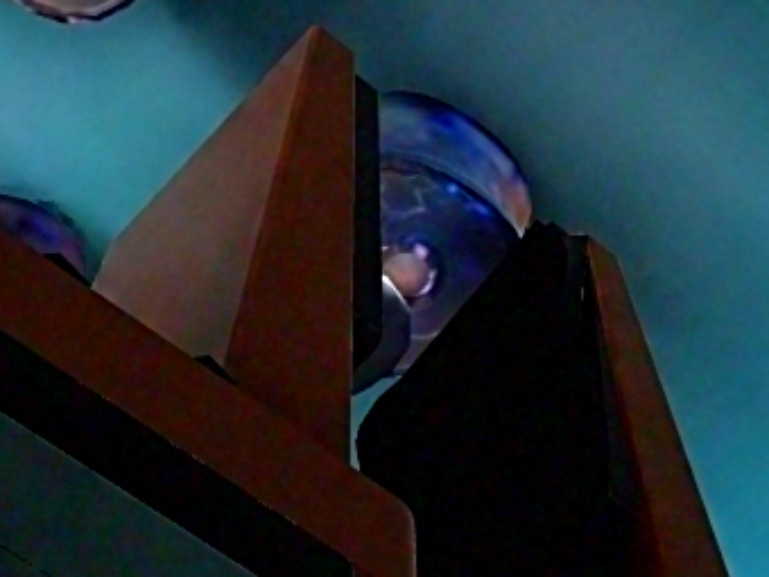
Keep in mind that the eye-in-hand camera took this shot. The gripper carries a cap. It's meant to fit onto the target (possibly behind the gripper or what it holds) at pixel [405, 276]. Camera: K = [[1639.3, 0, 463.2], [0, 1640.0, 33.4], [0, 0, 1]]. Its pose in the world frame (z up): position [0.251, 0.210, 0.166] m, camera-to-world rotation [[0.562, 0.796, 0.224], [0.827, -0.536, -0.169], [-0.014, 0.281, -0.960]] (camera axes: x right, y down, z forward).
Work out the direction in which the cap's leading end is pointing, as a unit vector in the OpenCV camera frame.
[0.12, -0.55, 0.83]
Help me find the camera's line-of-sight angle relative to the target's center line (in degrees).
25°
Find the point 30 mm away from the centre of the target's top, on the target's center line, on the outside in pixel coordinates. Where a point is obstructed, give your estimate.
(387, 437)
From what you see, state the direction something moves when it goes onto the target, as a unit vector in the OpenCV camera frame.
[0.01, -0.28, 0.96]
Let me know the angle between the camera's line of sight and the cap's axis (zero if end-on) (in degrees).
45°
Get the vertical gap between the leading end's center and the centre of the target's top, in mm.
13.7 mm
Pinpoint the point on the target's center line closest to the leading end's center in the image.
(398, 341)
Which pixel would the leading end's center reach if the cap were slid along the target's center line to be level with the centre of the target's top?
(312, 254)
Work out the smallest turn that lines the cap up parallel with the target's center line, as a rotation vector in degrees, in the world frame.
[-15, -11, 0]
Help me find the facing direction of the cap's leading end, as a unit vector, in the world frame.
[-0.19, 0.25, -0.95]
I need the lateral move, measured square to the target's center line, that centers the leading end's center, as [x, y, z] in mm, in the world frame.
[6.9, 6.2, 0.0]
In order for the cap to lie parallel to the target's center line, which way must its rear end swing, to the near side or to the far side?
Near side
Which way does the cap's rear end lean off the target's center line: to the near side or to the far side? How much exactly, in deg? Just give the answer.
Far side, 18°
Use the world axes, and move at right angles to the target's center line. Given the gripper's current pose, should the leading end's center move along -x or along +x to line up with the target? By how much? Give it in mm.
+x, 6.9 mm
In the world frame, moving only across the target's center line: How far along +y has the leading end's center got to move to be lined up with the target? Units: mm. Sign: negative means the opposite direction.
+6.2
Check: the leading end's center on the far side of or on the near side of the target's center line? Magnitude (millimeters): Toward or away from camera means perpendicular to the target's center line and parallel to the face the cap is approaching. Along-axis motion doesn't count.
Near side, 0.5 mm
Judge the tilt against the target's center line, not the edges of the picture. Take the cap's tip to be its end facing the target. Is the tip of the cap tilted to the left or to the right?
The tip is tilted to the right.
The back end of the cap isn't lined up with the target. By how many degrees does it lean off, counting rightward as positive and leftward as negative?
-3°
